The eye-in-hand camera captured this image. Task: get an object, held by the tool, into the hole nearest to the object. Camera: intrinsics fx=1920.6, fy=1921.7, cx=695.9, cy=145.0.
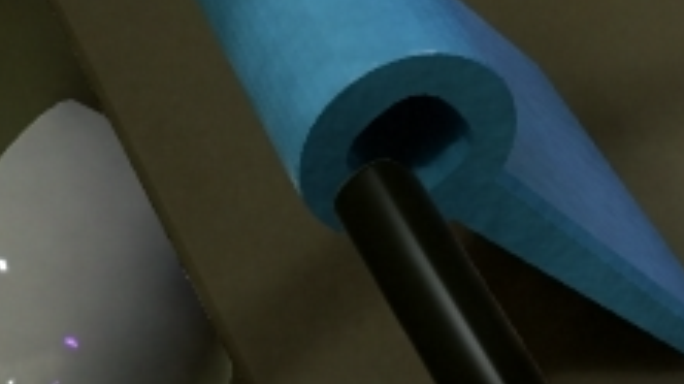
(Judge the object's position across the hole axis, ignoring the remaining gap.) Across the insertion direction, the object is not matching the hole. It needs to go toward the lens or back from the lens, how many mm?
Back from the lens, 6.6 mm.
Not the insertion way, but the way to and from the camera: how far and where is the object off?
6.6 mm too close to the camera
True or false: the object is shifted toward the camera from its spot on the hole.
True
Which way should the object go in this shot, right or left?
It should go right.
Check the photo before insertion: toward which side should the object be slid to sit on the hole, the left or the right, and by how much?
The right, 4.9 mm
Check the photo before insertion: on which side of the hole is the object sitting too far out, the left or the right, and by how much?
The left, 4.9 mm
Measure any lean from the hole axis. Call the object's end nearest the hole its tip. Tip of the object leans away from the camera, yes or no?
No
